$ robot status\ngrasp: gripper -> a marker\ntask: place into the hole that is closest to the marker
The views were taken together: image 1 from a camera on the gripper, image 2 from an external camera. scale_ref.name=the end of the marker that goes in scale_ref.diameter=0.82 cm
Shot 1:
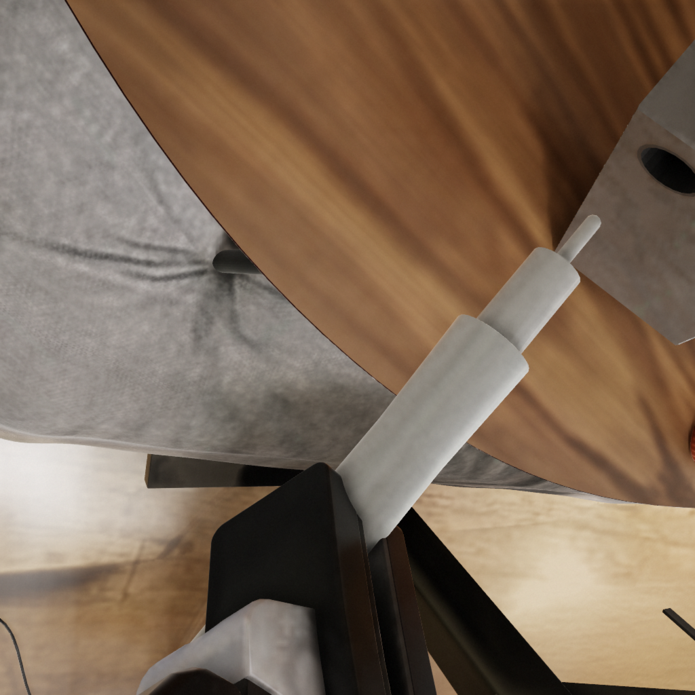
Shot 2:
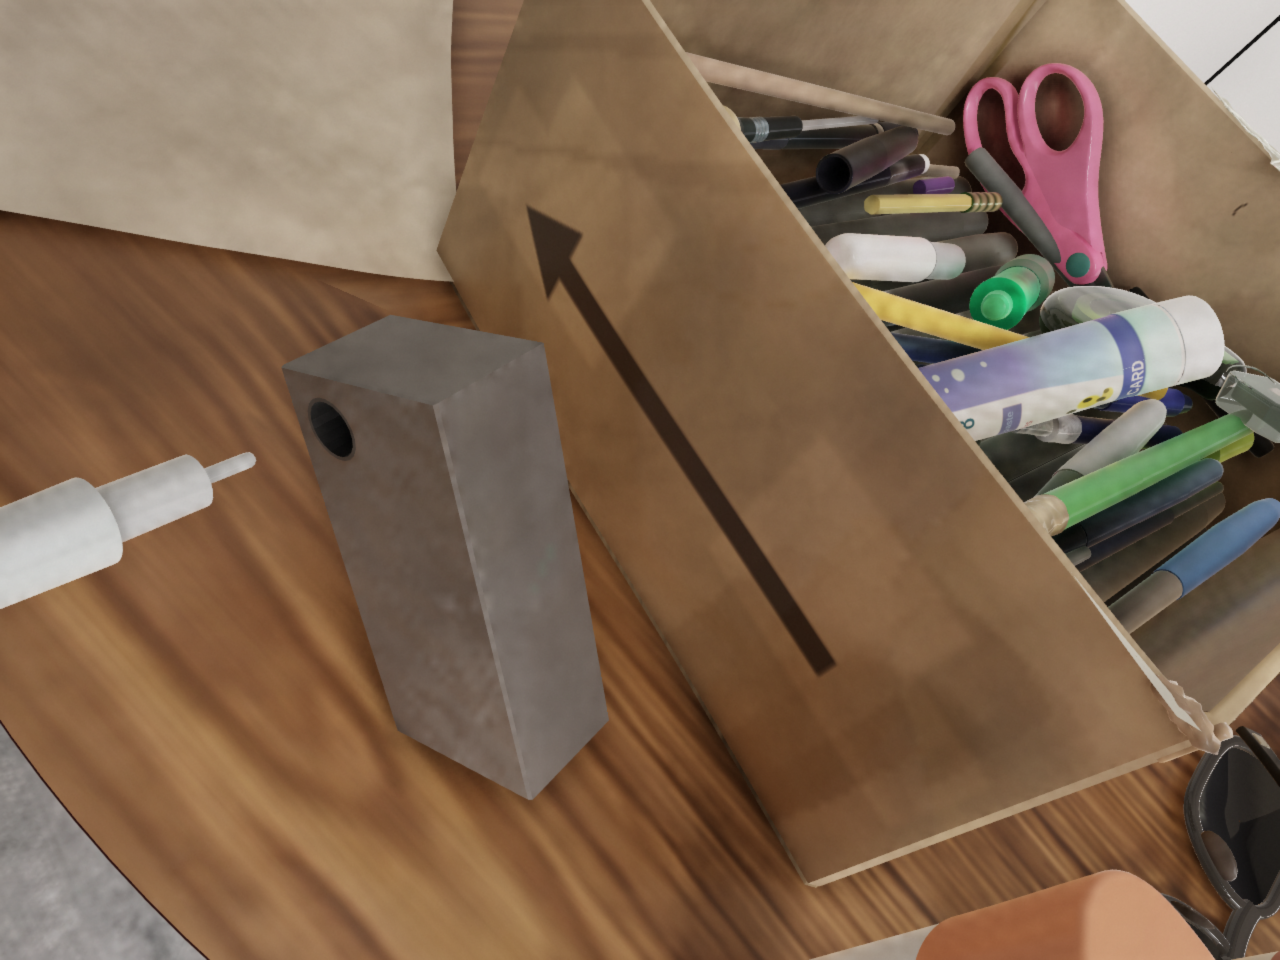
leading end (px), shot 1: (597, 217)
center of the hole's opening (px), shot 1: (669, 170)
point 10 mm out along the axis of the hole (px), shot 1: (626, 221)
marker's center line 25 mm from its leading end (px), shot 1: (493, 342)
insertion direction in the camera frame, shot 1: [0.65, -0.76, 0.01]
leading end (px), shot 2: (254, 457)
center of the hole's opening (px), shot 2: (331, 429)
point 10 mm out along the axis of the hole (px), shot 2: (280, 457)
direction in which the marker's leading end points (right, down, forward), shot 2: [0.58, -0.36, 0.73]
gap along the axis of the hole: 12 mm
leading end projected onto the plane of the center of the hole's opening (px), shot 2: (316, 424)
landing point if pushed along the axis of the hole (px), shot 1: (649, 155)
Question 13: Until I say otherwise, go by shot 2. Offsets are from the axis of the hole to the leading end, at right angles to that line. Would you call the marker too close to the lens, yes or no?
No
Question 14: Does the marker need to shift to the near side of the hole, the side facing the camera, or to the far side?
near
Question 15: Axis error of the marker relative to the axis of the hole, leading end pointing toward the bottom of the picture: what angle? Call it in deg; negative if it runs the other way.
6
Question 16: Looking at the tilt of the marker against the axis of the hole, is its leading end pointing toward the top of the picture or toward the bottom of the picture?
down
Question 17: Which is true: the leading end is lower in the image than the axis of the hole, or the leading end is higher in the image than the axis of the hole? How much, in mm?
higher, 2 mm
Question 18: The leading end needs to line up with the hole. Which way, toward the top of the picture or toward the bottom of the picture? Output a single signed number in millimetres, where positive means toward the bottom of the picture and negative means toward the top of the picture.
2
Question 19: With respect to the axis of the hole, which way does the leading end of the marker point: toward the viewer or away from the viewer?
away
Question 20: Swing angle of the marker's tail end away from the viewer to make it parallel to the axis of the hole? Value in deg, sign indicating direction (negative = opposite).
4
